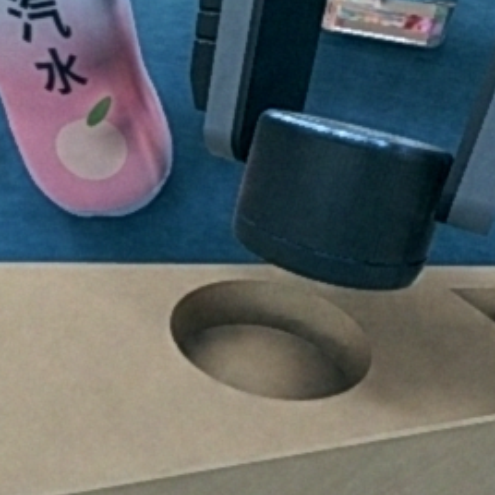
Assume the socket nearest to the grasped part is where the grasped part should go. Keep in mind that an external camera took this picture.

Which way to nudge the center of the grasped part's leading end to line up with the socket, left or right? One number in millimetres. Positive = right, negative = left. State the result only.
-5.5
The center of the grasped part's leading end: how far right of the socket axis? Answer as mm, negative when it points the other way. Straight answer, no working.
+5.5
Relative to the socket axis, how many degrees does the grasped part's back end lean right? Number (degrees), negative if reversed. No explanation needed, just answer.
+1
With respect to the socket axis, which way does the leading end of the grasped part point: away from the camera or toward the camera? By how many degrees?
toward, 3°
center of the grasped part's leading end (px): [324, 247]
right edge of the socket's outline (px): [371, 353]
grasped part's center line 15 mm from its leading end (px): [349, 155]
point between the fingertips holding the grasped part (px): [358, 142]
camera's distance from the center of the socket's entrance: 8.1 cm
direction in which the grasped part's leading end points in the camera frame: [-0.21, 0.92, 0.32]
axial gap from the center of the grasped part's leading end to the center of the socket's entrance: 18.0 mm
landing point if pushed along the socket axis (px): [301, 339]
